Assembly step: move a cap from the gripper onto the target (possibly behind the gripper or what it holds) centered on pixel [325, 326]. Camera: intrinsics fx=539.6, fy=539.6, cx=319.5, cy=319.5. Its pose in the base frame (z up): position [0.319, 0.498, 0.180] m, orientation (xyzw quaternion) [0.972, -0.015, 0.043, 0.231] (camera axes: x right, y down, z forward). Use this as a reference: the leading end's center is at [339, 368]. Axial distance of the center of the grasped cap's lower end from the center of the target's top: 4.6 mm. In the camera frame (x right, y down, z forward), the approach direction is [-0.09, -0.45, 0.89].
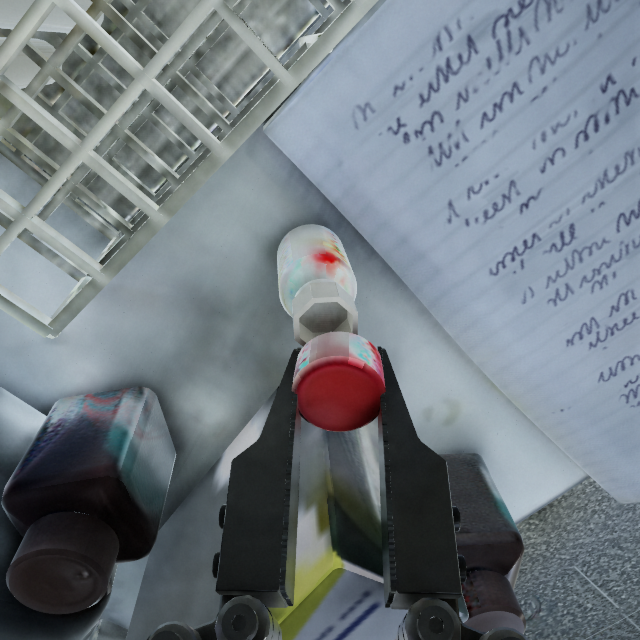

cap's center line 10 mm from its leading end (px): [338, 391]
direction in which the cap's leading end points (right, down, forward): [0.05, -0.49, 0.87]
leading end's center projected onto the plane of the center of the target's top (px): [337, 359]
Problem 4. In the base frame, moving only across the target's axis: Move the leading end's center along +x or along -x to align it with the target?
-x
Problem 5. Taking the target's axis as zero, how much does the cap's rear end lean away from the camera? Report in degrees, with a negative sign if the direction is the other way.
0.9
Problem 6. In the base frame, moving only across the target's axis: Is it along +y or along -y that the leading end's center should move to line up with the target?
+y
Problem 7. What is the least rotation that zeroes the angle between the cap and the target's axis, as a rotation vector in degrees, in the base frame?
[-2, 8, 0]
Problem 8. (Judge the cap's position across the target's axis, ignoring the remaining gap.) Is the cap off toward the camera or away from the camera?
away from the camera
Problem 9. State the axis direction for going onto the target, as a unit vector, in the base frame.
[0.00, 0.00, -1.00]
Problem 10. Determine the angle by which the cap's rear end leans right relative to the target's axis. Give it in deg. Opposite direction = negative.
-8.5
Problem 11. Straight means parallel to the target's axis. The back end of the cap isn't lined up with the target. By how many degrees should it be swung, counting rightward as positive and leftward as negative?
+8.5°
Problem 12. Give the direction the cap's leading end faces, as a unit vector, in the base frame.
[0.14, 0.04, -0.99]
